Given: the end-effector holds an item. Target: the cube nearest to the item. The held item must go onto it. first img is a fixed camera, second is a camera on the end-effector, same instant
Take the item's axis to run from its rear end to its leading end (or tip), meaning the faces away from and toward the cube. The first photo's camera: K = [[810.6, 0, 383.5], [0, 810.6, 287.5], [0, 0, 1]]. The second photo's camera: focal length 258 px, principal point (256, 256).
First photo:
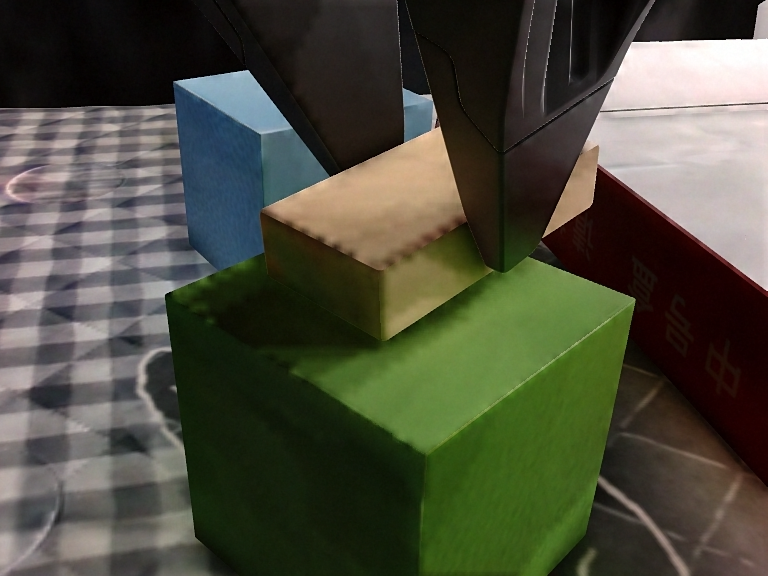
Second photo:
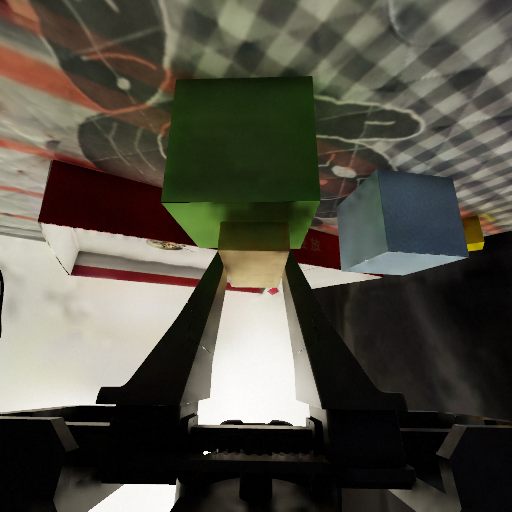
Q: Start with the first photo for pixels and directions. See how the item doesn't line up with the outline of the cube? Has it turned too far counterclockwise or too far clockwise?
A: clockwise

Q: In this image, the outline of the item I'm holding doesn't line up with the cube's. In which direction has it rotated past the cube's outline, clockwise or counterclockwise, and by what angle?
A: Clockwise, 1.7°.

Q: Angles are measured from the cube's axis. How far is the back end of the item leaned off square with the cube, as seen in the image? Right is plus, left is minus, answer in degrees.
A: -3.5°

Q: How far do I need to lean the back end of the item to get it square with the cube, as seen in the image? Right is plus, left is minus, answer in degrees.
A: 3.5°

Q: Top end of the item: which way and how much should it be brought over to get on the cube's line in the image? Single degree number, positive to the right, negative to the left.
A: 3.5°

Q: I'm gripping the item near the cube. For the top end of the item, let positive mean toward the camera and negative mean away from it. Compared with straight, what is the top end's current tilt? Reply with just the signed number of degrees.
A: 4.2

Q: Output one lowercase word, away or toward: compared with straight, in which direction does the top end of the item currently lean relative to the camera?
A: toward

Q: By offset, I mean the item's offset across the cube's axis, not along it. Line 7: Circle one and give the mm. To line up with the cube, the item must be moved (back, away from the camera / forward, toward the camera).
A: Forward, toward the camera, 13.9 mm

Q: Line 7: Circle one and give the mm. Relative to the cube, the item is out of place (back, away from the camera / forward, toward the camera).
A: Back, away from the camera, 13.9 mm

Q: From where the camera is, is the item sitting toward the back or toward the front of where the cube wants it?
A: back

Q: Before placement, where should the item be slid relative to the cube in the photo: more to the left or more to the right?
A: It should be slid more to the left.
